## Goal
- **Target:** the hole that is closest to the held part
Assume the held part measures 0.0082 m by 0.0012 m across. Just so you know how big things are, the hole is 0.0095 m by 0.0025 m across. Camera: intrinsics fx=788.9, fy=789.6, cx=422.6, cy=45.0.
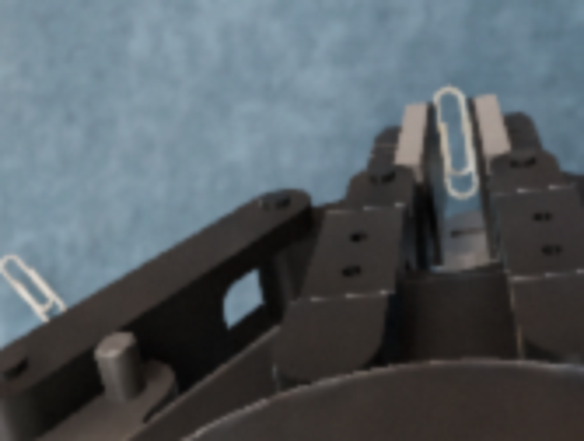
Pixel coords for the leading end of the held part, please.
x=464, y=197
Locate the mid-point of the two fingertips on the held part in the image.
x=456, y=151
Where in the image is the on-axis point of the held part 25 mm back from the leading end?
x=451, y=101
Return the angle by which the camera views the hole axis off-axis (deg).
56 degrees
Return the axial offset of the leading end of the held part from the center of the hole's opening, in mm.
8 mm
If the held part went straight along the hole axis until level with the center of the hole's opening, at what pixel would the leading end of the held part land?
x=469, y=226
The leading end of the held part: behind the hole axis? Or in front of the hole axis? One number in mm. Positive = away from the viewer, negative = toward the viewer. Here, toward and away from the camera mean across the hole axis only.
+2
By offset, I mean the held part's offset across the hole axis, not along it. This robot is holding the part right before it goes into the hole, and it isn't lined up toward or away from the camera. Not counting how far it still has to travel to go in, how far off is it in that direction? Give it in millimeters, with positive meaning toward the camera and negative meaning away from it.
-2 mm
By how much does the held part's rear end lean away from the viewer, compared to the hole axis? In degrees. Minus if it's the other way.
+4
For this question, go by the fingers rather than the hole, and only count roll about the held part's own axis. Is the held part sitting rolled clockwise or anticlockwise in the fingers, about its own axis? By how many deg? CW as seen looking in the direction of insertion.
Can't tell exactly from this view: somewhere between 14 degrees clockwise and 29 degrees anticlockwise. A closer look or another angle would help.
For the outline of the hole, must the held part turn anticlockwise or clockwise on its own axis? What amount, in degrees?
Hard to tell from this view: somewhere between 21 degrees clockwise and 21 degrees anticlockwise. I'd look again from closer, or from another side.
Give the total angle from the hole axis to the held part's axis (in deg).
4 degrees
